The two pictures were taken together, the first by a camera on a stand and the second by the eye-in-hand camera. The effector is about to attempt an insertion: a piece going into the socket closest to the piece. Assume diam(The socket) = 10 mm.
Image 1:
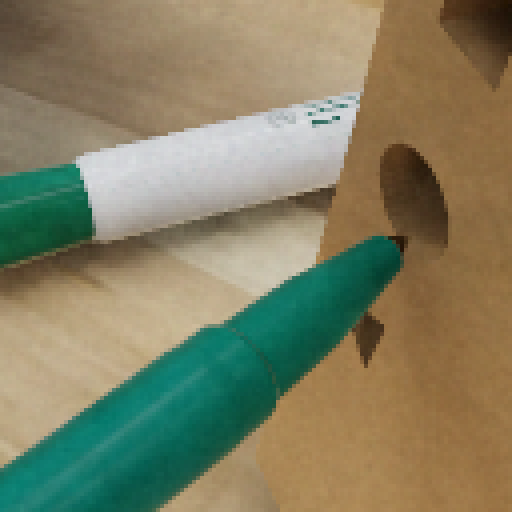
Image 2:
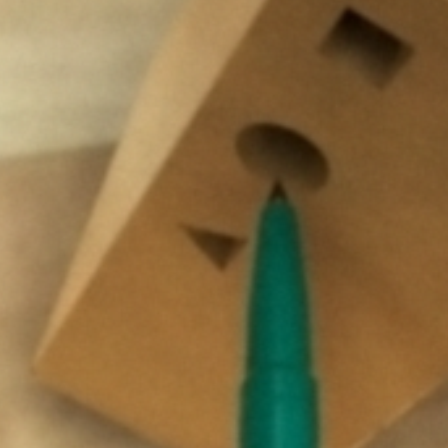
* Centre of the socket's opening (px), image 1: (413, 203)
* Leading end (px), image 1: (407, 235)
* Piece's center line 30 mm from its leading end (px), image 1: (148, 440)
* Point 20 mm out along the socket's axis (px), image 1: (190, 281)
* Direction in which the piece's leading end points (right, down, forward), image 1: [0.77, -0.49, 0.42]
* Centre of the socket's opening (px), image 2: (282, 159)
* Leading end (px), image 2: (277, 180)
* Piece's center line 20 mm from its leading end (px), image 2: (278, 373)
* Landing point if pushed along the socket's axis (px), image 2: (278, 178)
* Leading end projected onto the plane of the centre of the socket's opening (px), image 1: (409, 235)
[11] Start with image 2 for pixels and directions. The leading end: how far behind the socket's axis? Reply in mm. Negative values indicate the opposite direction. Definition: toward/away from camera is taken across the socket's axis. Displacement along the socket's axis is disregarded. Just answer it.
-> +3
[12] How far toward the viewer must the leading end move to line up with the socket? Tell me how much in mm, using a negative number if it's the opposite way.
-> +3
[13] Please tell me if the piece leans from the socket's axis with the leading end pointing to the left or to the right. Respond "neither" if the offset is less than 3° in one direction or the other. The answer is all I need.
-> Left
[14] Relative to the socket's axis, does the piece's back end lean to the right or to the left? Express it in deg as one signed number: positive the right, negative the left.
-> +21
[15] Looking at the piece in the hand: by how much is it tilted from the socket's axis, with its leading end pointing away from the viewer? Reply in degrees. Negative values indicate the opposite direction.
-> +5
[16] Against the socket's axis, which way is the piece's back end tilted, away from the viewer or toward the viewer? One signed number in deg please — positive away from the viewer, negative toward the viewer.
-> -5
